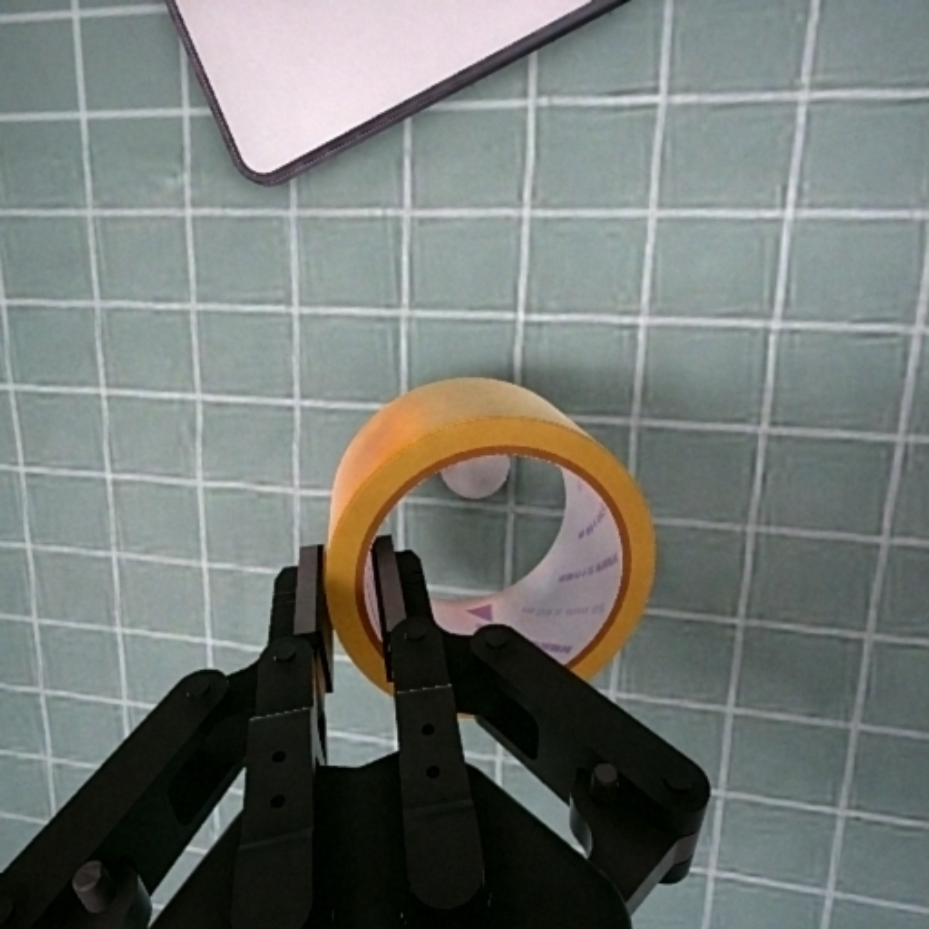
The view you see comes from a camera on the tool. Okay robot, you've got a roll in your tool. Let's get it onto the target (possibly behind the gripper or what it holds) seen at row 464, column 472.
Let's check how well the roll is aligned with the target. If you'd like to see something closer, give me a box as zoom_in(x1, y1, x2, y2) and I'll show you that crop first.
zoom_in(240, 260, 660, 680)
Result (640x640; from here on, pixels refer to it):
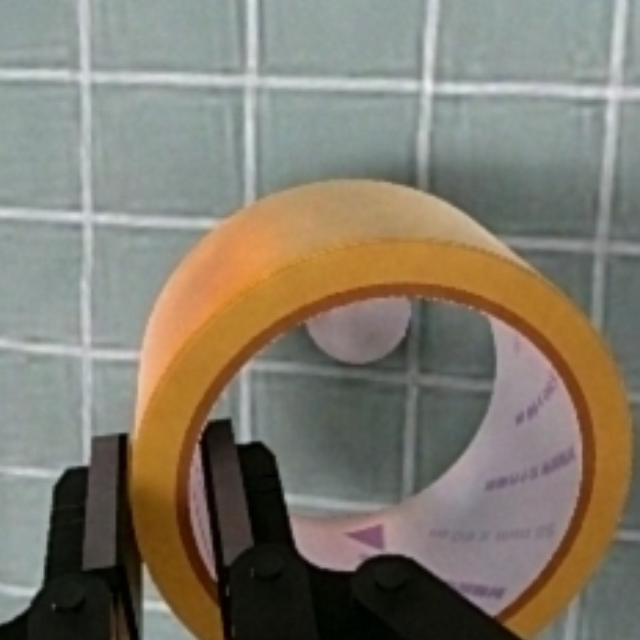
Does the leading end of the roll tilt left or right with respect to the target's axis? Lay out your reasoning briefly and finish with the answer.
Leading end at (344, 377)
50 mm back along its center line: (387, 477)
If it were straight, that would be at (297, 442)
The difference has a component of 87.1 px right
At about 5.25 px/mm, that's 87.1 / 5.25 = 16.6 mm
Its rear end leans asin(16.6 / 50) = 19° that way, so its leading end points left
So: Left
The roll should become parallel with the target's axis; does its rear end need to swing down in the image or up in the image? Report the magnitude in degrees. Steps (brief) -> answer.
Leading end at (344, 377)
50 mm back along its center line: (387, 477)
If it were straight, that would be at (297, 442)
The difference has a component of 34.8 px down in the image
At about 5.1 px/mm, that's 34.8 / 5.1 = 6.8 mm
Its rear end leans asin(6.8 / 50) = 8° that way, so its leading end points up in the image
So: Up, 8°
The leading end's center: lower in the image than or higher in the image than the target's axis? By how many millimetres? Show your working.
Leading end at (344, 377), target at (354, 311)
Gap along the axis ≈ 33.0 mm
Pushed straight on, it lands at (366, 347)
Its miss has a component of 35.5 px down in the image
Scale that way ≈ 3.69 px/mm
Offset = 35.5 / 3.69 = 9.6 mm
So: Lower, 9.6 mm
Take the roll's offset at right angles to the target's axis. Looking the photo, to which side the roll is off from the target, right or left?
Right
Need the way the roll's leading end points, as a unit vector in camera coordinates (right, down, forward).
[-0.16, -0.31, 0.94]
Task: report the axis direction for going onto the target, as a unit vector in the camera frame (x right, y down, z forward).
[0.18, -0.18, 0.97]
